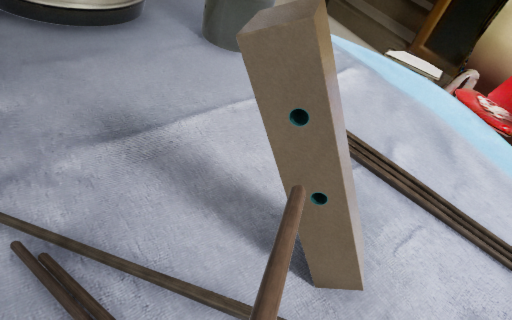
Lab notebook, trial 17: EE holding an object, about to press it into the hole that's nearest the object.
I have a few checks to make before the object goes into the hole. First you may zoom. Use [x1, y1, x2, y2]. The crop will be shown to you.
[160, 60, 400, 300]
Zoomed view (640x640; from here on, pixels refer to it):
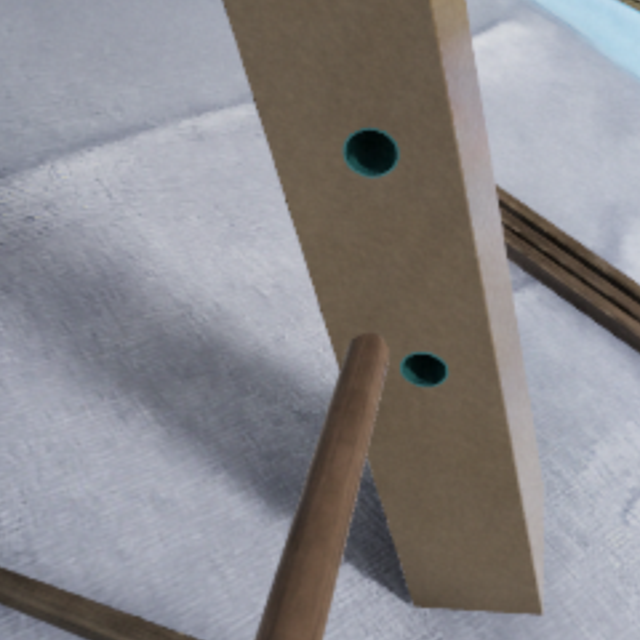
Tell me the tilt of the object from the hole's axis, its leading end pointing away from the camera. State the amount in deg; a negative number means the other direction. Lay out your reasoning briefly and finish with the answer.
Leading end at [370, 344]
30 mm back along its center line: [307, 574]
If it were straight, that would be at [315, 589]
The difference has a component of 11.3 px closer to the camera
At about 6.83 px/mm, that's 11.3 / 6.83 = 1.7 mm
Its back end leans asin(1.7 / 30) = 3° that way, so its leading end points farther from the camera
So: 3
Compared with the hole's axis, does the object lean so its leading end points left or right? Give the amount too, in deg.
right, 2 degrees
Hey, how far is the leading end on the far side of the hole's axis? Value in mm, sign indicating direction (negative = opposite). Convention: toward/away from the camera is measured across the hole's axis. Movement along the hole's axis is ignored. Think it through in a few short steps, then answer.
Leading end at [370, 344], hole at [370, 153]
Gap along the axis ≈ 34.8 mm
Pushed straight in, it lands at [408, 176]
Its miss has a component of 13.5 px farther from the camera
Scale that way ≈ 6.27 px/mm
Offset = 13.5 / 6.27 = 2.2 mm
So: 2.2
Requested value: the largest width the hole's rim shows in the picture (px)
52 px
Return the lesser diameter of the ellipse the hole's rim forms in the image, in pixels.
44 px
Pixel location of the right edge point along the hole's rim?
[396, 159]
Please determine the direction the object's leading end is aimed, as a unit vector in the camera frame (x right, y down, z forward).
[0.28, -0.55, 0.79]
